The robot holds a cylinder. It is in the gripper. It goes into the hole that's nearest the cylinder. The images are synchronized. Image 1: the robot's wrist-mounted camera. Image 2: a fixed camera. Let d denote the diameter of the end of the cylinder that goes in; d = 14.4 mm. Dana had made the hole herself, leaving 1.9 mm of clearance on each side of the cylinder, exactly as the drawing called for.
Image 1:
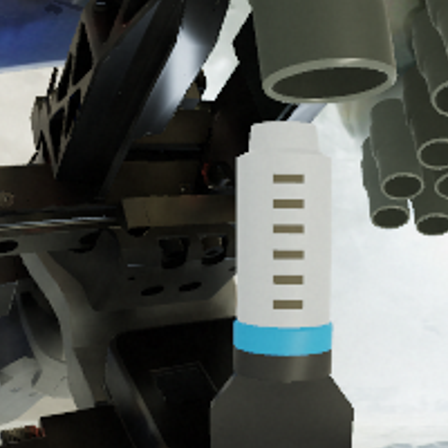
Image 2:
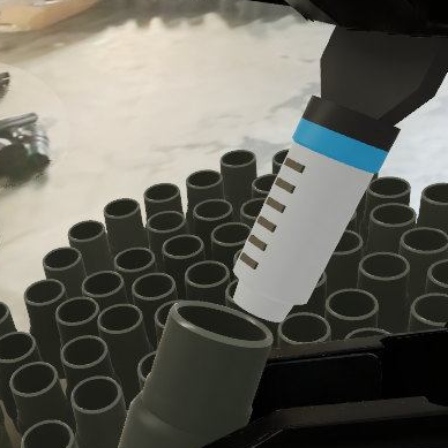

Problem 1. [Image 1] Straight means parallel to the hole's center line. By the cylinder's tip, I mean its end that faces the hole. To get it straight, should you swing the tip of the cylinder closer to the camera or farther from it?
farther
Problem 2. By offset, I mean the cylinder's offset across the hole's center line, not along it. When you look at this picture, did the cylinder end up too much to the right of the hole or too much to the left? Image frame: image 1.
left
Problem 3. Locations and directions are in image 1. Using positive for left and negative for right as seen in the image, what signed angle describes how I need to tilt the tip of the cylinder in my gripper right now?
6°
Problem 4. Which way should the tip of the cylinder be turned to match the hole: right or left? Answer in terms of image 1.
Left
